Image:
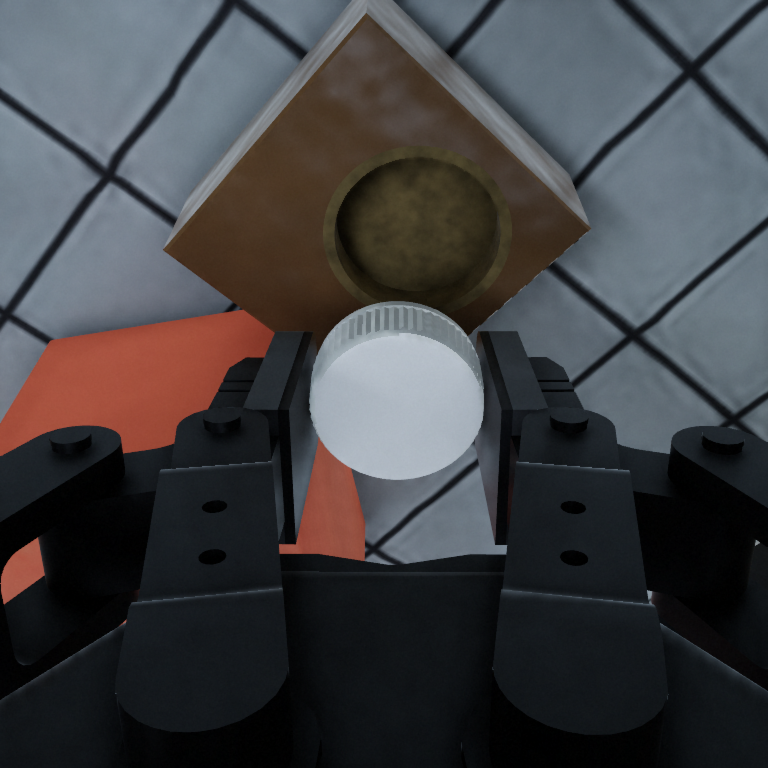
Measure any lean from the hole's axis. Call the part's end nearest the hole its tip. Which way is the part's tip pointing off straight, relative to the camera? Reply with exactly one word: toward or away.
away

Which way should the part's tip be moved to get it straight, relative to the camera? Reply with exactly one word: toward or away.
toward

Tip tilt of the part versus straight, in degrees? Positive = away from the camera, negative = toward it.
+6°

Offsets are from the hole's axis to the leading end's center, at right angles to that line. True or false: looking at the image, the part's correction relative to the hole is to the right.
True

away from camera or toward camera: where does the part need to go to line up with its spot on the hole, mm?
toward camera, 16.6 mm
